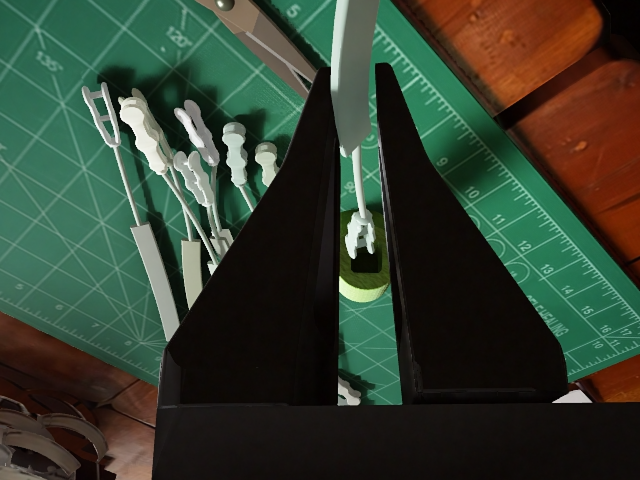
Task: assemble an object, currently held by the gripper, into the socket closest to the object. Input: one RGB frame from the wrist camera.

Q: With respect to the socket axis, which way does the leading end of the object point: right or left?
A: Left
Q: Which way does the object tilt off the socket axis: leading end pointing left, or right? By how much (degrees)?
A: Left, 3°
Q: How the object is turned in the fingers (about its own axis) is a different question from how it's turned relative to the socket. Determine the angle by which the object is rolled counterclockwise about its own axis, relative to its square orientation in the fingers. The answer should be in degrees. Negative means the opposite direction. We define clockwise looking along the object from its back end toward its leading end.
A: +16
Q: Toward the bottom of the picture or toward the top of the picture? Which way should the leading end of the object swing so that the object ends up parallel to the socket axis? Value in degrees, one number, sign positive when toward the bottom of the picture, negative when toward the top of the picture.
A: -8
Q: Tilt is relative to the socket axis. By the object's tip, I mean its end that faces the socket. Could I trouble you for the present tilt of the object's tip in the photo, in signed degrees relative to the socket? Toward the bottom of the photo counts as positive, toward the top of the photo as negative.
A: +8°
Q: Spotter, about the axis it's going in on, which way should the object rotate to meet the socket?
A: Clockwise
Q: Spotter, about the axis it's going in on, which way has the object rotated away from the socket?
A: Counterclockwise
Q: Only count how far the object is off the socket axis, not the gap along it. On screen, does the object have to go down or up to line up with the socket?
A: Down
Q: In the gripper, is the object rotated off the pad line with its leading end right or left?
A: Left
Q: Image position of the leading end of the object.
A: (359,247)
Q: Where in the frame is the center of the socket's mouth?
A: (366,256)
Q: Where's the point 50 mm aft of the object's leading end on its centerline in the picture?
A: (373,192)
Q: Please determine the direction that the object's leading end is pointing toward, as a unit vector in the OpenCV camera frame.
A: [-0.03, 0.37, 0.93]
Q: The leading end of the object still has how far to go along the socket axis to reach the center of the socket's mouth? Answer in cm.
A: Hard to tell when looking along the axis: about 0.00 to 2.40 cm. A side view would settle it.
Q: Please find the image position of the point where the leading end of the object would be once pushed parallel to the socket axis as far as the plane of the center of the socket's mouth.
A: (357,253)
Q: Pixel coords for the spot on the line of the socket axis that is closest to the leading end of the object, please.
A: (368,251)
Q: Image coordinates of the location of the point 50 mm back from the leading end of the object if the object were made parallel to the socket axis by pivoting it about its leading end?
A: (366,212)
